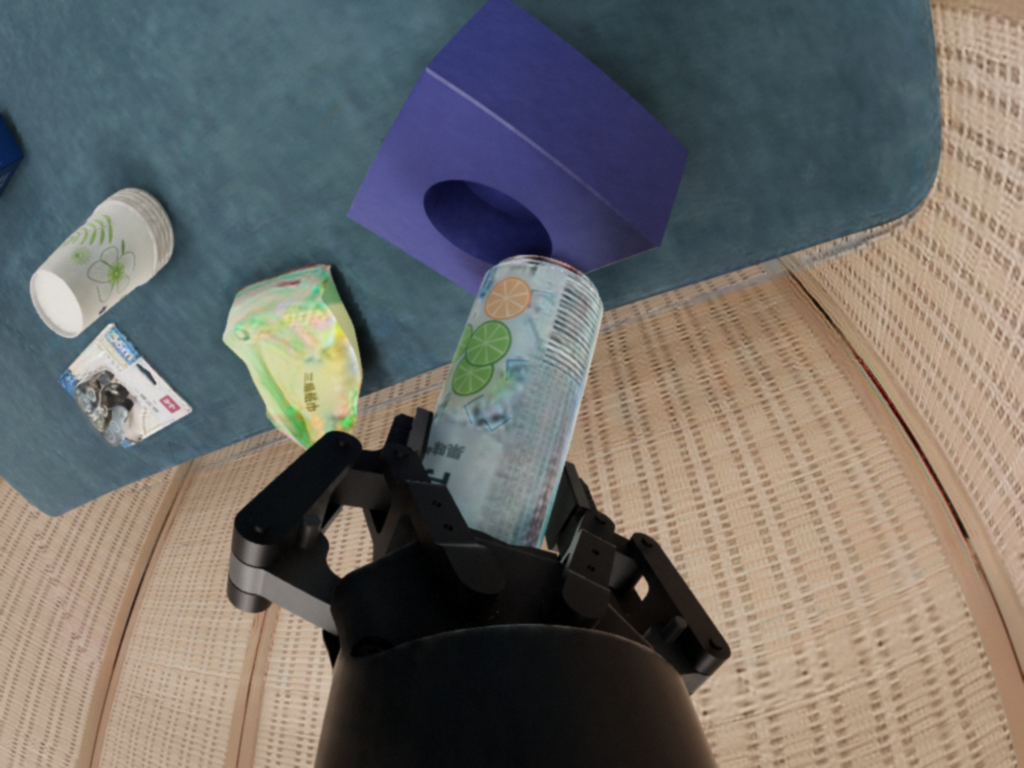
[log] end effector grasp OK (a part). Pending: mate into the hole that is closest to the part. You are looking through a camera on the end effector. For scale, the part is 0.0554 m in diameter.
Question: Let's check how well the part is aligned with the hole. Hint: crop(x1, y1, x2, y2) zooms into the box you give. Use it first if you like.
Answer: crop(300, 110, 800, 610)
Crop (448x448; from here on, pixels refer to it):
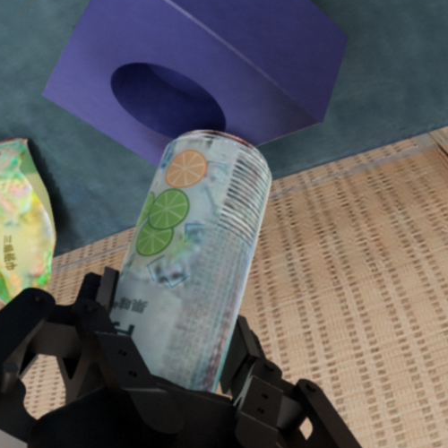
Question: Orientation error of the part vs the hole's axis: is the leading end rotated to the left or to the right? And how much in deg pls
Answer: 5° left
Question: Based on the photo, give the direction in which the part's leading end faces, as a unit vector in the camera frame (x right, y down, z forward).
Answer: [0.28, -0.90, 0.33]
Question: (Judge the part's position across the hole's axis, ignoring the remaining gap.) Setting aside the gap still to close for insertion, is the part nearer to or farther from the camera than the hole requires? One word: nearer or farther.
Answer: farther
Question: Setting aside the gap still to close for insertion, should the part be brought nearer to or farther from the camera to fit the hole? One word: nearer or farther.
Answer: nearer
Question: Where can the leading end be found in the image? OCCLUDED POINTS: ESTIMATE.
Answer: (220, 159)
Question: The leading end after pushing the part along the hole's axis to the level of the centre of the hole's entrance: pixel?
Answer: (222, 153)
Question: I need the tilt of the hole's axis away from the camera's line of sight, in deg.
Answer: 60
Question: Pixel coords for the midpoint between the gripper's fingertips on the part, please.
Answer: (168, 312)
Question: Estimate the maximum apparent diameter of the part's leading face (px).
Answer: 99
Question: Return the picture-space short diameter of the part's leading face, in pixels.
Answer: 52
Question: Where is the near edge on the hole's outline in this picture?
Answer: (177, 72)
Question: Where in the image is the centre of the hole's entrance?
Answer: (166, 106)
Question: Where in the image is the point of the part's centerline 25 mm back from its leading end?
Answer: (206, 202)
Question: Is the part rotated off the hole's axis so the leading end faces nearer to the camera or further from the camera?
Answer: Further
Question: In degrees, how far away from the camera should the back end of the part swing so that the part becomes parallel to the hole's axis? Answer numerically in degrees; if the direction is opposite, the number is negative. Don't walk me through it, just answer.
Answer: 6
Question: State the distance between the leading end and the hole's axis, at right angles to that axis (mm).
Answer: 39
